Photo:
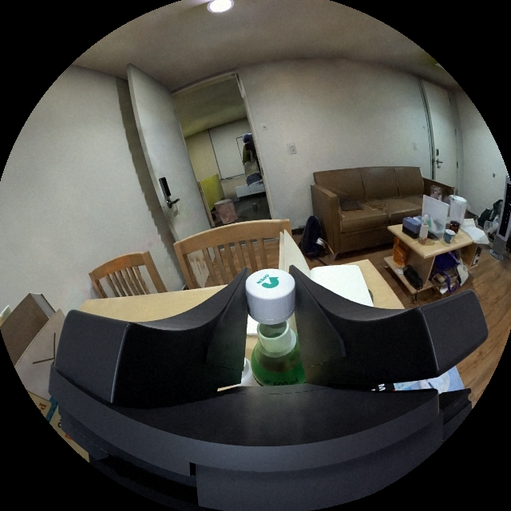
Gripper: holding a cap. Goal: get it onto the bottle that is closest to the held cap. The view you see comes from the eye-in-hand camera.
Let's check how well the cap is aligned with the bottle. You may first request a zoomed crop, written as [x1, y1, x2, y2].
[230, 260, 340, 370]
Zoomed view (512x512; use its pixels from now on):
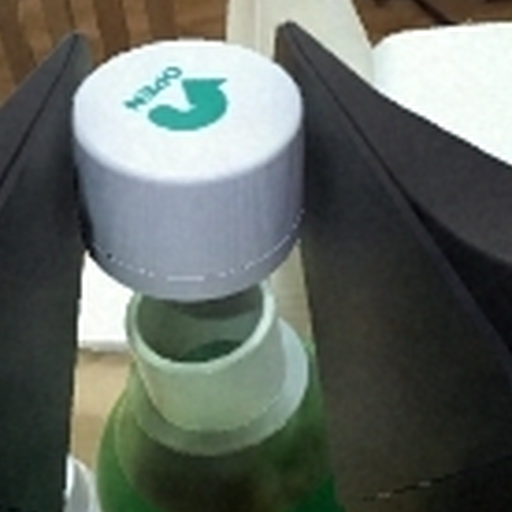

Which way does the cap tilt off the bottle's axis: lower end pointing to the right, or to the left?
Left

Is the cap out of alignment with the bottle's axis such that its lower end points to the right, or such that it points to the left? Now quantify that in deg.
Left, 9°

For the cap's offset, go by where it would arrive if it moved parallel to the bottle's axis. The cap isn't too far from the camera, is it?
No, it isn't.

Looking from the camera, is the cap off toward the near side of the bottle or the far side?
Near side

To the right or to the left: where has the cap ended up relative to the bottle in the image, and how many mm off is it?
To the right, 2.4 mm
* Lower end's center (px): (190, 217)
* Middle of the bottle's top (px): (198, 309)
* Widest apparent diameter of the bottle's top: 155 px
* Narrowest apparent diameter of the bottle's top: 119 px
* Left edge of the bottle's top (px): (123, 329)
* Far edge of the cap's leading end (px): (170, 148)
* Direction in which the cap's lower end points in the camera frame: [0.07, 0.88, 0.48]
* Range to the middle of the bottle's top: 14.3 cm
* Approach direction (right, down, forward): [0.23, 0.85, 0.48]
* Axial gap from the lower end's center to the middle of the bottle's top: 25.4 mm
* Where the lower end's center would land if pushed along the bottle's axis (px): (217, 323)
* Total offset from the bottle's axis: 4.5 mm
